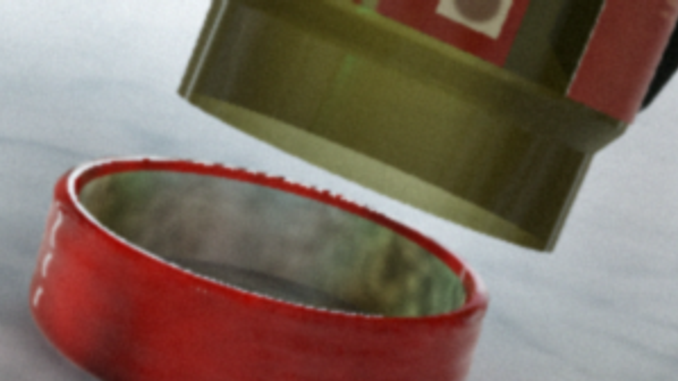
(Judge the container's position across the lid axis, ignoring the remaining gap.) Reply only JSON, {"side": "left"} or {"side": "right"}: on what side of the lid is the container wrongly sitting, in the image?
{"side": "right"}
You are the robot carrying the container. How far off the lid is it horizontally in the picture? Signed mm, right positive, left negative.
+7 mm
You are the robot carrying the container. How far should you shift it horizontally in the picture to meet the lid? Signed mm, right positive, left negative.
-7 mm
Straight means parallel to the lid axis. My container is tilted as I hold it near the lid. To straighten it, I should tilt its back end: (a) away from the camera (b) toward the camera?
b
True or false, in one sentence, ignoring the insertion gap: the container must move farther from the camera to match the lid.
False, it must not move farther from the camera.
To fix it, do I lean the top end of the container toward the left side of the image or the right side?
Left side
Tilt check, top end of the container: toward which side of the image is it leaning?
Right
